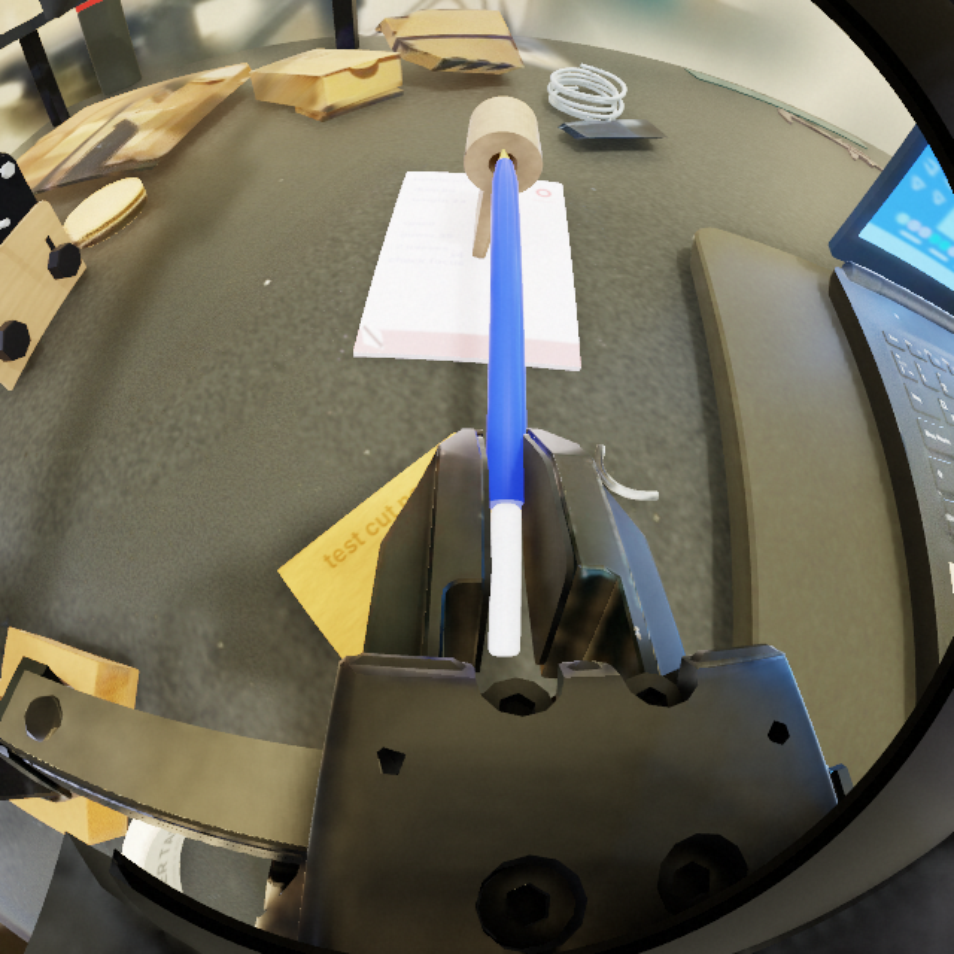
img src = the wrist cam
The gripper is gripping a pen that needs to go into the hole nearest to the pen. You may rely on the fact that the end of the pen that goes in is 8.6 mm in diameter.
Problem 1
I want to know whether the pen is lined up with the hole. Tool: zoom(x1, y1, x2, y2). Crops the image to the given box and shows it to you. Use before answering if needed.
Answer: zoom(410, 90, 560, 240)
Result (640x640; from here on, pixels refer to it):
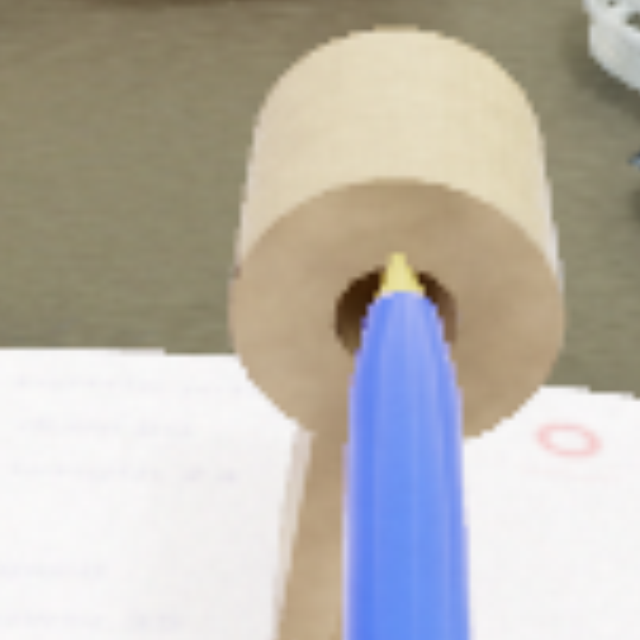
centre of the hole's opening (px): (396, 320)
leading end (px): (398, 257)
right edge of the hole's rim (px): (460, 322)
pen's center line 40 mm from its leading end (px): (403, 532)
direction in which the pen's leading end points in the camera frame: [0.03, -0.94, 0.34]
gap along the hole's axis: 0.3 mm
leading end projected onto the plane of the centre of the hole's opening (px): (398, 256)

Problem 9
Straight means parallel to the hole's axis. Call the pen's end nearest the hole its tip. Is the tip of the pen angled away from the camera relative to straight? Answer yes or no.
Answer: no

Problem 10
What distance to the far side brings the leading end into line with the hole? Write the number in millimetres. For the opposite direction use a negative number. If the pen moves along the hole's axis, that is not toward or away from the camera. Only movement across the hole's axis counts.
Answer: 6.7
